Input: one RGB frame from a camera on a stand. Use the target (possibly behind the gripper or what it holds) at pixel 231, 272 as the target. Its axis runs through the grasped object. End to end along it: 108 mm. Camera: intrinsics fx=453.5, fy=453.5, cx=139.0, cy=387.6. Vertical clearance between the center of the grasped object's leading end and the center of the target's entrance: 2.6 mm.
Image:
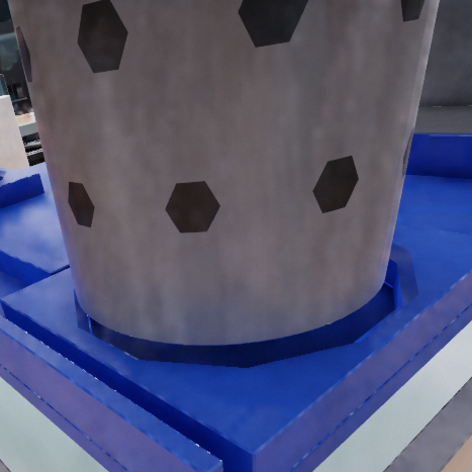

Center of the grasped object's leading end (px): (221, 268)
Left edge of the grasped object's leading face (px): (80, 279)
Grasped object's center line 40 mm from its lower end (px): (213, 8)
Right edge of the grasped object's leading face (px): (379, 257)
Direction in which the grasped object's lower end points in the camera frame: [0.13, 0.80, 0.59]
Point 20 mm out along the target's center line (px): (227, 168)
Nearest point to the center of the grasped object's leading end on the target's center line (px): (231, 260)

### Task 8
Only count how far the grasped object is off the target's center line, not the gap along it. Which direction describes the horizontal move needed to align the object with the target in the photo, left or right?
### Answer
Right

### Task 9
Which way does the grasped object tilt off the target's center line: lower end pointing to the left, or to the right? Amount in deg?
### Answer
Left, 1°

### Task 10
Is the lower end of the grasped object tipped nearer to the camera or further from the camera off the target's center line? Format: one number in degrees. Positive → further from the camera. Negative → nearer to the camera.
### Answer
-1

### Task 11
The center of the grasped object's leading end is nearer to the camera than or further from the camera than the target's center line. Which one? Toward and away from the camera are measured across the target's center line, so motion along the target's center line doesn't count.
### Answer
Nearer
